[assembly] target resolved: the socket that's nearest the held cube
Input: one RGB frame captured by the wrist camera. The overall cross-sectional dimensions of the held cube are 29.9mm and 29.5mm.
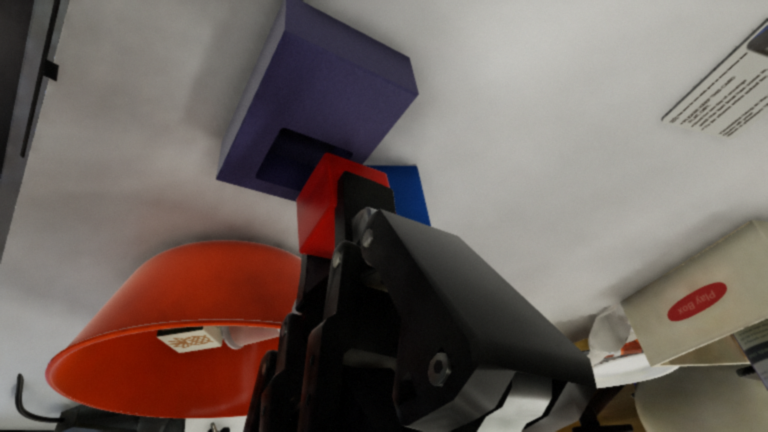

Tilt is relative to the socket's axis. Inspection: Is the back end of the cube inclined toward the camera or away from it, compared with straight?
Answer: The back end is inclined 5° toward the camera.

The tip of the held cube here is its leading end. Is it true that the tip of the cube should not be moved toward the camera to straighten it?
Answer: No

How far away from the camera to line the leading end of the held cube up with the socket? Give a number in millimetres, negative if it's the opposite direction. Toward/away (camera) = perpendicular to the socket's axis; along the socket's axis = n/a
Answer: -9

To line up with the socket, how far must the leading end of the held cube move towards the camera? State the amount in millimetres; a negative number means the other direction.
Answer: +9

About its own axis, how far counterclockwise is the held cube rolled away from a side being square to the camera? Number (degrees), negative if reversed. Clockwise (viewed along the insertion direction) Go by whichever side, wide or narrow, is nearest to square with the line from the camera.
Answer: -34

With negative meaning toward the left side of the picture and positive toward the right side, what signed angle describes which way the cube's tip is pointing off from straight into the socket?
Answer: -3°
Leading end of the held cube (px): (340, 186)
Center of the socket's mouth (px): (303, 165)
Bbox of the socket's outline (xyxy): [253, 126, 354, 197]
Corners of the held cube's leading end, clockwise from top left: (325, 150), (387, 172), (353, 216), (294, 199)
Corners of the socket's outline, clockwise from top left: (281, 126), (354, 152), (320, 197), (253, 177)
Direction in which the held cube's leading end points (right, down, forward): [-0.17, -0.74, 0.66]
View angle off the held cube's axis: 44°
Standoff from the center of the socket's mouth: 4 mm
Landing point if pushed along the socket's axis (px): (340, 178)
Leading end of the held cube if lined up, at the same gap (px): (303, 173)
